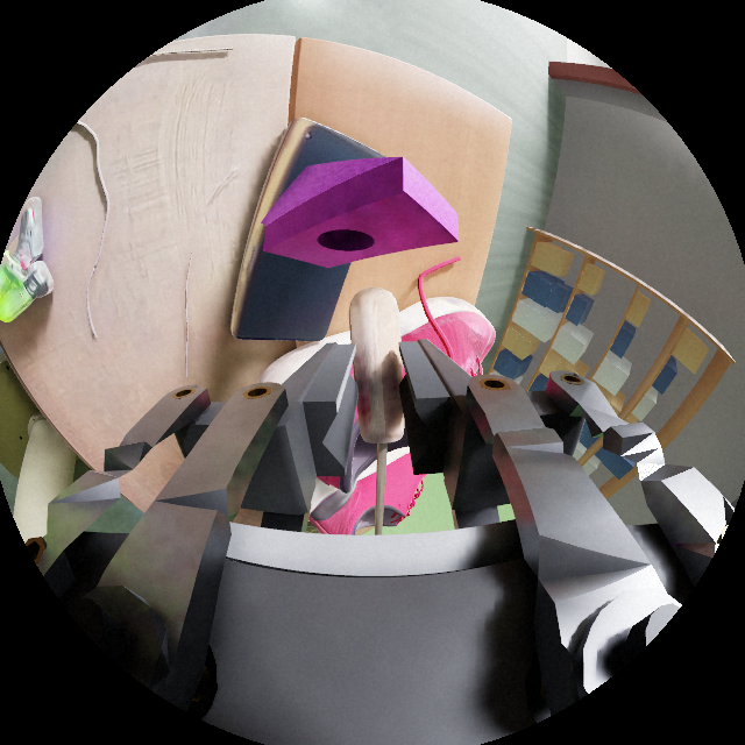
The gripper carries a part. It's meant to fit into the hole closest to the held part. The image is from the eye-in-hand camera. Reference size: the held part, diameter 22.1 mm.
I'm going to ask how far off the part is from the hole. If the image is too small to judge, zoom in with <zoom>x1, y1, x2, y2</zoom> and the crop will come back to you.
<zoom>180, 130, 510, 460</zoom>
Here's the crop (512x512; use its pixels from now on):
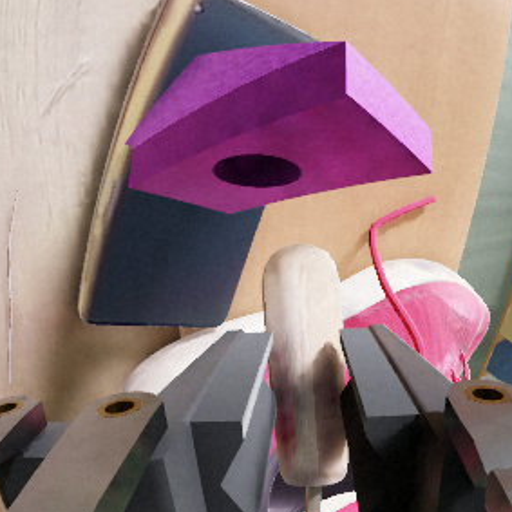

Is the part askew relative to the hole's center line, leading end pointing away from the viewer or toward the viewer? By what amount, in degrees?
5° away

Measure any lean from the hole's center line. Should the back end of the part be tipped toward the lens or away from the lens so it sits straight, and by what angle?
Away from the lens, 5°

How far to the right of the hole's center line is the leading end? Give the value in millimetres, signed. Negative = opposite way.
+13.3

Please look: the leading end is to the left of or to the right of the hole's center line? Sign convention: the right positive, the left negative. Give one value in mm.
+13.3

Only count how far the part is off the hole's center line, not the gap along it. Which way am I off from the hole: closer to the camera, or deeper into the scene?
Closer to the camera.

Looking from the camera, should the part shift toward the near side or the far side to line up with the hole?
Far side

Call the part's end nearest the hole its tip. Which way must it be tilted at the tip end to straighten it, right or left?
right

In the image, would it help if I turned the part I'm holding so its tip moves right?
Yes

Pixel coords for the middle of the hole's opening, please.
[257, 172]

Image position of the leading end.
[297, 247]

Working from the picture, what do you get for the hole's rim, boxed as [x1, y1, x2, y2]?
[212, 154, 301, 187]

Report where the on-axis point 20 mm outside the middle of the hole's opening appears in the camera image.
[253, 233]

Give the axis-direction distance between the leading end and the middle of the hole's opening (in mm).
24.7

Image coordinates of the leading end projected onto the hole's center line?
[252, 248]

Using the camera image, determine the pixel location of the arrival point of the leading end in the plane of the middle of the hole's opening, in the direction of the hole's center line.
[300, 170]
